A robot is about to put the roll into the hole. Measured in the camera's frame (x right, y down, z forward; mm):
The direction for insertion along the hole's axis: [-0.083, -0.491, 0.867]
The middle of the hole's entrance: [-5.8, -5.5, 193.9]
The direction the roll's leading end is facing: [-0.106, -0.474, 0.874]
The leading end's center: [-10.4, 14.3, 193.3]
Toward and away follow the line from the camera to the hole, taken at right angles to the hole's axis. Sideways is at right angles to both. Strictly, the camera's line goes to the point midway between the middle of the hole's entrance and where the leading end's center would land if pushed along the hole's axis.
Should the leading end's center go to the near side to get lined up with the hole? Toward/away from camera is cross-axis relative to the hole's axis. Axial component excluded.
yes

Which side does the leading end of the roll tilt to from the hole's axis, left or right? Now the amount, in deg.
1.4° left

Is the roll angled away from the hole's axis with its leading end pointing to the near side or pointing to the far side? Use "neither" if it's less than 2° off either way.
neither

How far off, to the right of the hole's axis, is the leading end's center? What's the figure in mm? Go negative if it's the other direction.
-6.4
